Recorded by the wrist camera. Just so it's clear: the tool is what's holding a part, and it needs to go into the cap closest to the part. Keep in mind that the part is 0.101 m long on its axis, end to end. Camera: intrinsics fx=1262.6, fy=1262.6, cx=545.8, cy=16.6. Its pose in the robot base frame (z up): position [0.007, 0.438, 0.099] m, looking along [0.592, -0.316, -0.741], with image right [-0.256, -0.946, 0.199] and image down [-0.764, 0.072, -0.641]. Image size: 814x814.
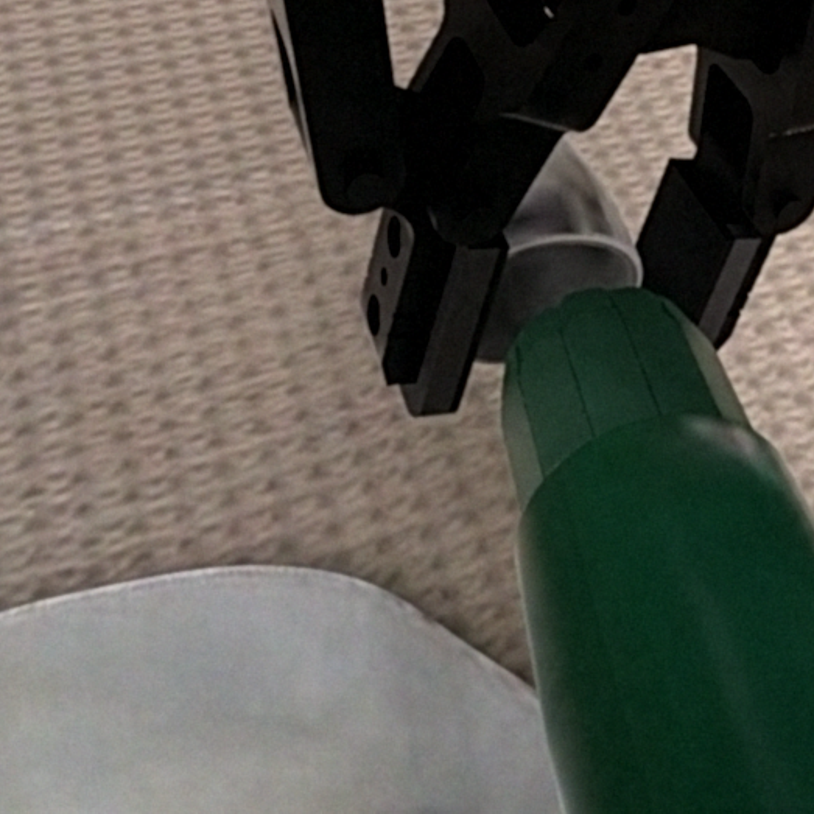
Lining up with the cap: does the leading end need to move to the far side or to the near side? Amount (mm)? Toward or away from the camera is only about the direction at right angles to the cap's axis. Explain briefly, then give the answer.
Leading end at (599,364), cap at (538,304)
Gap along the axis ≈ 24.9 mm
Pushed straight in, it lands at (553,232)
Its miss has a component of 63.1 px to the near side
Scale that way ≈ 3.18 px/mm
Offset = 63.1 / 3.18 = 19.8 mm
Answer: Far side, 19.8 mm
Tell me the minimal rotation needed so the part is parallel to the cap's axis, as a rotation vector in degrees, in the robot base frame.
[1, -19, 7]
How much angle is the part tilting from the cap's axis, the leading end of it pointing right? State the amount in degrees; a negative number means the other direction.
0
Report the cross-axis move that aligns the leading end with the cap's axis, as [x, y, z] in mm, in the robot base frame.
[-2.4, -1.0, -20.7]
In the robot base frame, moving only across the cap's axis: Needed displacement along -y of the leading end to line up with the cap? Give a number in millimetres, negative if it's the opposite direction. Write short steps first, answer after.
Move right ≈ -6.3 mm, along [0.04, -0.94, 0.35]
Move to the far side ≈ 19.9 mm, along [-0.11, -0.35, -0.93]
y: -6.3 × -0.94 + 19.9 × -0.35 = -1.0 mm
Answer: +1.0
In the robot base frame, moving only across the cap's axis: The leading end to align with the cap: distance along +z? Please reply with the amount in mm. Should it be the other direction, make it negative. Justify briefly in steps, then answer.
Move right ≈ -6.3 mm, along [0.04, -0.94, 0.35]
Move to the far side ≈ 19.9 mm, along [-0.11, -0.35, -0.93]
z: -6.3 × 0.35 + 19.9 × -0.93 = -20.7 mm
Answer: -20.7
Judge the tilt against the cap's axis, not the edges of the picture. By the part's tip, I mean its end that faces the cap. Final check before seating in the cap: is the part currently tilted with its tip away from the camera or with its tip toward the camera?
It is tilted with its tip 21° away from the camera.
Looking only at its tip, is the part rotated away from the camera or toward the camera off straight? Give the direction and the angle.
Away from the camera, 21°
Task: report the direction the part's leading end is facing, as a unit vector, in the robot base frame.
[0.89, -0.13, -0.43]
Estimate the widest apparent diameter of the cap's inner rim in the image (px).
198 px
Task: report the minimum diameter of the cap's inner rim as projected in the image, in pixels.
102 px
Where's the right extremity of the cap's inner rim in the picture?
(631,271)
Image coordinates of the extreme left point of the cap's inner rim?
(444,337)
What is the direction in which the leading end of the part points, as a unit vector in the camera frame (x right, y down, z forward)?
[-0.19, -0.41, 0.89]
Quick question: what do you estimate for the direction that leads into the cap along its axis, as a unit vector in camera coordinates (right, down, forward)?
[-0.28, -0.68, 0.68]
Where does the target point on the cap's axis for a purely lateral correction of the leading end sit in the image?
(580,433)
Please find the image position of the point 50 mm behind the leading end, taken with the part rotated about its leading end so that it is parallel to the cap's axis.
(723,716)
